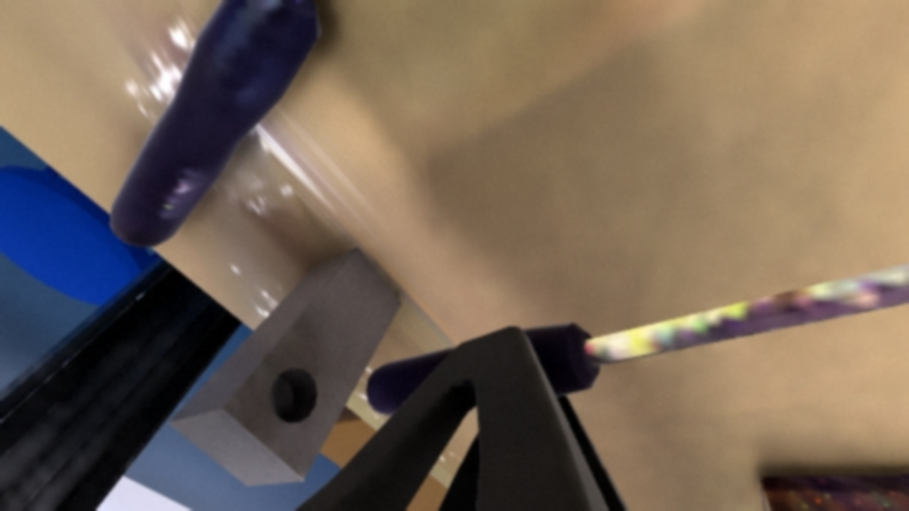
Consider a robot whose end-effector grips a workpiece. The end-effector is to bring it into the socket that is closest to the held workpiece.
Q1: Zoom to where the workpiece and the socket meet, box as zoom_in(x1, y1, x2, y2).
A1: zoom_in(190, 270, 430, 510)
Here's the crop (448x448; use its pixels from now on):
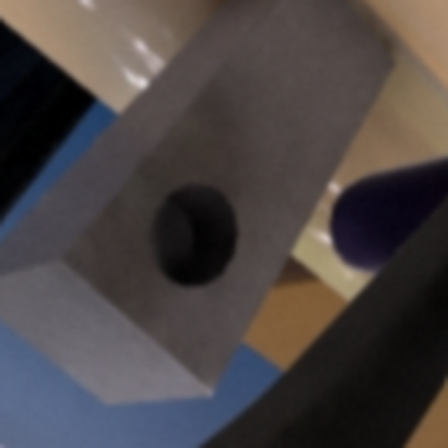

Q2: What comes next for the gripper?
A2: Swing the workpiece's tail end 5 deg farther from the camera, pivoting on its leading end. Shift the workpiece 4.2 mm up in the image and 2.9 mm closer to the camera. Then push it straight in.

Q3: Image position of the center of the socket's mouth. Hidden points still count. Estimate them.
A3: [196, 233]

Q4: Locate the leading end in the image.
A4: [357, 226]

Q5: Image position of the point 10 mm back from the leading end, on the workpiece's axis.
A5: [409, 216]

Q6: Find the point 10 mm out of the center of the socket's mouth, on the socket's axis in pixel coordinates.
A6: [238, 223]

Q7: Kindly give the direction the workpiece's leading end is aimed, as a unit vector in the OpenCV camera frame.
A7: [-0.77, 0.32, 0.55]

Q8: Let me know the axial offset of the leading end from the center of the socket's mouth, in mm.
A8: 30.6

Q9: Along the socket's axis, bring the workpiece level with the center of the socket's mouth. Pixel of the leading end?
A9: [215, 258]
